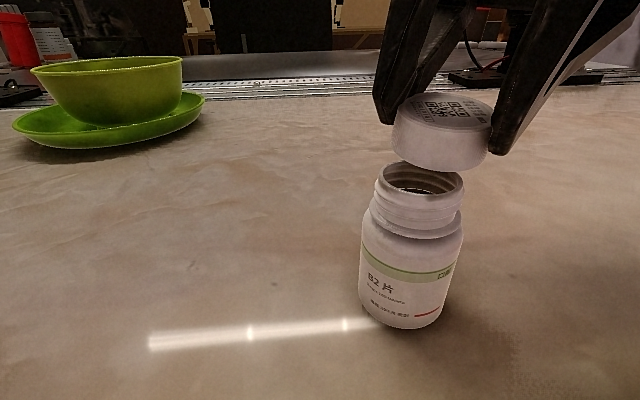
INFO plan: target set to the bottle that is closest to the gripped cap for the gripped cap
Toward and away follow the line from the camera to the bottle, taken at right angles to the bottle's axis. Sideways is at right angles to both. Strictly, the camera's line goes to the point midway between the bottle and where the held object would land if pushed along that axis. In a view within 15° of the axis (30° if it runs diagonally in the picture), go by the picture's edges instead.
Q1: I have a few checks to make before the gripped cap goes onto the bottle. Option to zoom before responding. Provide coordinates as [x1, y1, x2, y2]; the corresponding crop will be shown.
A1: [350, 60, 560, 270]
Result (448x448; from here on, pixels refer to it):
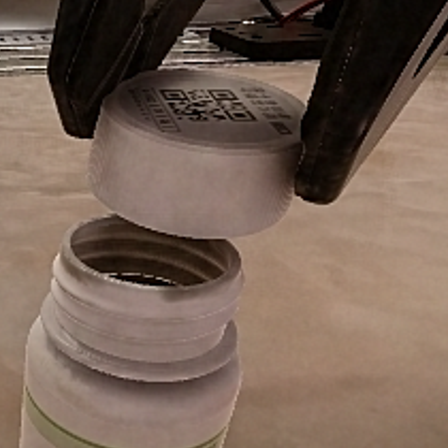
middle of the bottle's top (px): (148, 246)
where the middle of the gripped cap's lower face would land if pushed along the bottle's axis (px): (176, 216)
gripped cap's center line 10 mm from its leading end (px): (203, 114)
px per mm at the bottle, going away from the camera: 3.5
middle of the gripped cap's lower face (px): (183, 185)
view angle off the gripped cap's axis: 62 degrees
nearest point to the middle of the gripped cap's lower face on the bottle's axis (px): (154, 213)
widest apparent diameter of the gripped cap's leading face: 206 px
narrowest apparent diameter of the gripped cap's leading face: 93 px
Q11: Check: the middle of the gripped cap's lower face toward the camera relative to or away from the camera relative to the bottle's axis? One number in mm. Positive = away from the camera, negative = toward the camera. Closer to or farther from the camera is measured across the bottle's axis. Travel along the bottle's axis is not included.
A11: +10.7
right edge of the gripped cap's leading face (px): (288, 203)
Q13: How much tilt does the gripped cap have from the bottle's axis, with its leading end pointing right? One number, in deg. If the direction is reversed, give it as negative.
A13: -4
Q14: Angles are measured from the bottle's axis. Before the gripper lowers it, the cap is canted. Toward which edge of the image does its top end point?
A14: Right
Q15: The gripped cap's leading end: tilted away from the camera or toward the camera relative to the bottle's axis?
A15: away
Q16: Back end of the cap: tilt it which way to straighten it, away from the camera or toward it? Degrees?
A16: Away from the camera, 7°
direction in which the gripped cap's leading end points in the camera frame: [0.01, 0.77, 0.64]
